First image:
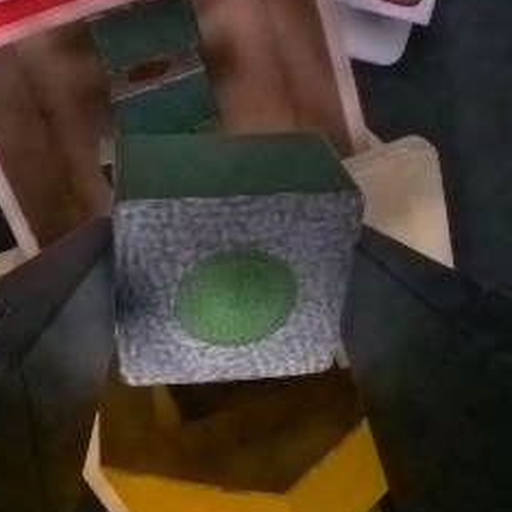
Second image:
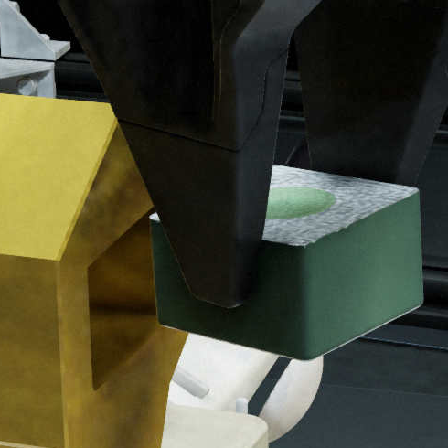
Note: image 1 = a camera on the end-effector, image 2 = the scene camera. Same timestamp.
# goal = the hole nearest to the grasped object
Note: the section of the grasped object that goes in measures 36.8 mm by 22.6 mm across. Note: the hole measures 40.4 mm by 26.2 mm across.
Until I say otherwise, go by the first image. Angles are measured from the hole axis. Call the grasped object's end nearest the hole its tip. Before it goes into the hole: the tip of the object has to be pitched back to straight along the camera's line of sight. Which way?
Toward the lens
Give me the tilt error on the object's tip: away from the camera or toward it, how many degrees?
Away from the camera, 5°
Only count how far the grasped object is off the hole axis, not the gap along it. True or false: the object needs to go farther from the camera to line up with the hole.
True
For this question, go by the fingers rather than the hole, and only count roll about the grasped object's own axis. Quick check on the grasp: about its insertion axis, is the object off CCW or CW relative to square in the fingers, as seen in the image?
CCW
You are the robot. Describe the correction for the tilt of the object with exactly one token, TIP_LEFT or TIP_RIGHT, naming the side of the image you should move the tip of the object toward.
TIP_RIGHT
